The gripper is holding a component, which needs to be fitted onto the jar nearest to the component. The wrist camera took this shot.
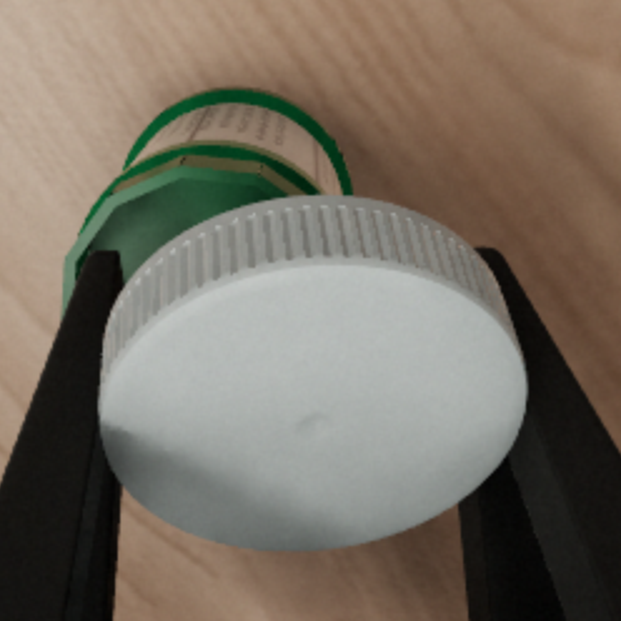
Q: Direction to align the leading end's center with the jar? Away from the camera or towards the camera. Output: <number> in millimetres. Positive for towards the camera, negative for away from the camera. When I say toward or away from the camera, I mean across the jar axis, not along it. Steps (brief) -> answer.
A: Leading end at (308, 356), jar at (206, 310)
Gap along the axis ≈ 16.0 mm
Pushed straight on, it lands at (308, 299)
Its miss has a component of 24.6 px towards the camera
Scale that way ≈ 7.94 px/mm
Offset = 24.6 / 7.94 = 3.1 mm
=> -3.1
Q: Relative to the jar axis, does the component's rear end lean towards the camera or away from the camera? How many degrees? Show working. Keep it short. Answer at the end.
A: Leading end at (308, 356)
10 mm back along its center line: (317, 434)
If it were straight, that would be at (308, 402)
The difference has a component of 35.0 px away from the camera
At about 9.87 px/mm, that's 35.0 / 9.87 = 3.5 mm
Its rear end leans asin(3.5 / 10) = 20° that way, so its leading end points towards the camera
=> Away, 20 degrees
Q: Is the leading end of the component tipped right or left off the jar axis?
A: Left
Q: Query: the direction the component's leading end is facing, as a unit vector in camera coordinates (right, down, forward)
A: [-0.09, -0.58, 0.81]
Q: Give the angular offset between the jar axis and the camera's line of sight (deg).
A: 22 degrees
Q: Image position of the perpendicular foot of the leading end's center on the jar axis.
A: (189, 368)
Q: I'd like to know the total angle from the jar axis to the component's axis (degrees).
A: 23 degrees
